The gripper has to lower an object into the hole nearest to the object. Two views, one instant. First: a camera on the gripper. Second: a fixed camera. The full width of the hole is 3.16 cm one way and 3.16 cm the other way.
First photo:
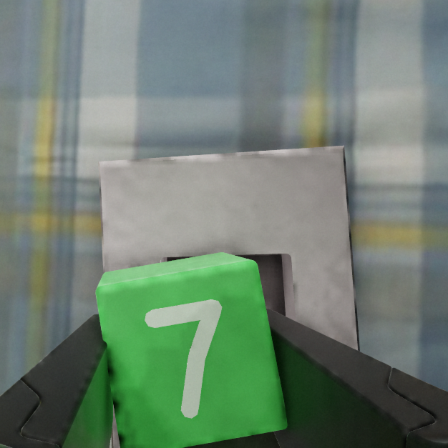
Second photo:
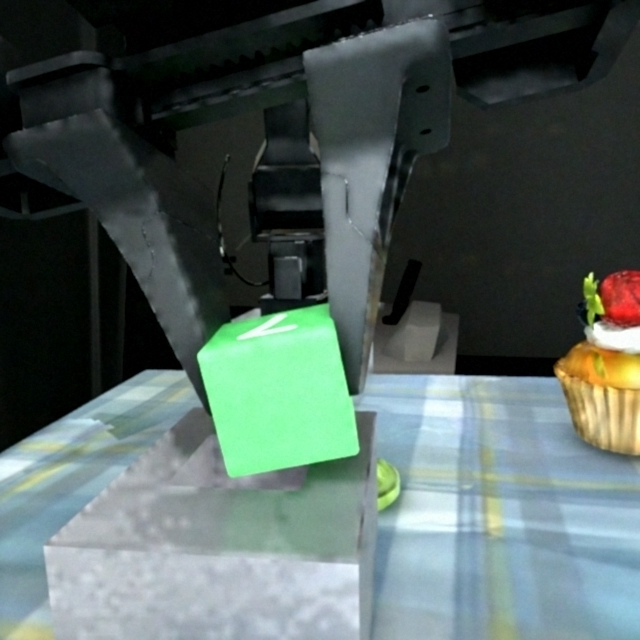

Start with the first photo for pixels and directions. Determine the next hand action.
Tilt the object's back end 10° to the left and 3° toward the bottom of the picture, pivoting on its leading end. Turn it 7° clockwise, as seen from its back end. Move the object 13 mm to the right. Then push it straight in.
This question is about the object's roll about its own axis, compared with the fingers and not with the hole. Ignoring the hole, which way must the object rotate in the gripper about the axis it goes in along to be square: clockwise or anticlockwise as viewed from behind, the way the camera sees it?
clockwise
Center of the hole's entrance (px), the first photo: (228, 320)
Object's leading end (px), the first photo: (174, 324)
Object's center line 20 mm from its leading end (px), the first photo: (184, 344)
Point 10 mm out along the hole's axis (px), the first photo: (229, 331)
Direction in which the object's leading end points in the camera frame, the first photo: [0.00, 0.10, 0.99]
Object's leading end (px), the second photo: (297, 440)
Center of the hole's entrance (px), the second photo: (249, 459)
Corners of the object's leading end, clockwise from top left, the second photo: (247, 428), (353, 407), (359, 455), (228, 480)
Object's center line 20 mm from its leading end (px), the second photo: (279, 364)
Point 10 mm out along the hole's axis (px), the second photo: (248, 421)
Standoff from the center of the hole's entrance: 6 mm
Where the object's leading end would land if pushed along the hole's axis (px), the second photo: (298, 461)
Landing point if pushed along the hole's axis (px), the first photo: (176, 319)
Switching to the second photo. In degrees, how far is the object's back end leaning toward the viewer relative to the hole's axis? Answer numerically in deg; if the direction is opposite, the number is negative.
0
